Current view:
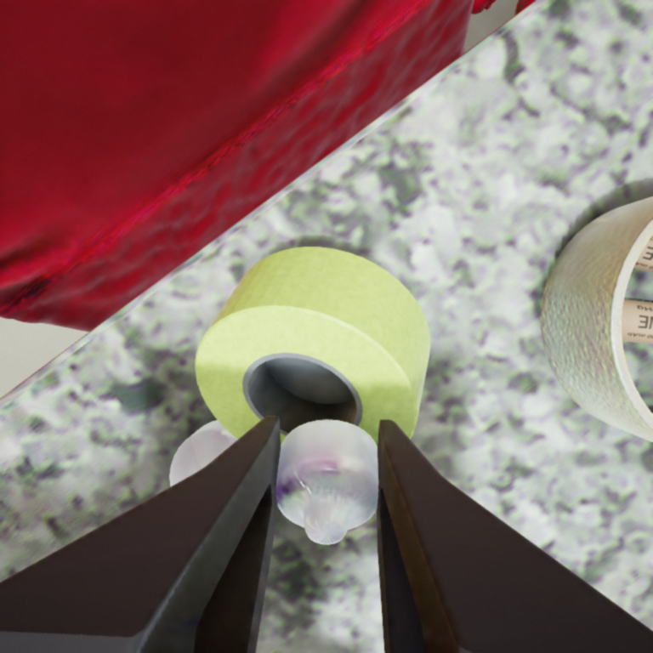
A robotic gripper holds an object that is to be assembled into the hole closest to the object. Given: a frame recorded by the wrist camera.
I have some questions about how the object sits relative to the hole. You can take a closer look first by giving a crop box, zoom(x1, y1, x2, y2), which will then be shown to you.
zoom(180, 330, 480, 630)
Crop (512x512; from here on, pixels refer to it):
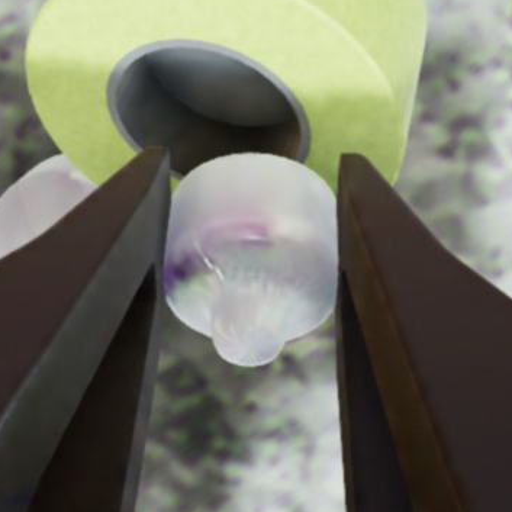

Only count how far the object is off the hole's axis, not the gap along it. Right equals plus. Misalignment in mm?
10.4 mm

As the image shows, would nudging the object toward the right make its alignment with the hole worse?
Yes

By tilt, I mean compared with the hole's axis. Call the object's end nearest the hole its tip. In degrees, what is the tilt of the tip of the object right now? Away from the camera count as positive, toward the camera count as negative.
+7°

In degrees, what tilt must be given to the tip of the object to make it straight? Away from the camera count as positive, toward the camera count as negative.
-7°

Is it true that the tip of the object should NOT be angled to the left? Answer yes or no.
yes

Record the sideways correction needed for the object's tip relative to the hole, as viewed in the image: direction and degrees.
Right, 11°
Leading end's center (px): [254, 212]
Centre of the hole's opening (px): [206, 120]
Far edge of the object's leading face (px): [234, 267]
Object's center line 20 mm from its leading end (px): [248, 341]
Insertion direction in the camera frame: [0.26, -0.61, 0.75]
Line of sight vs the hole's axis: 49°
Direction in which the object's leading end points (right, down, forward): [0.04, -0.57, 0.82]
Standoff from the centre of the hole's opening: 11.6 mm
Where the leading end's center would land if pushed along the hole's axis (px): [275, 148]
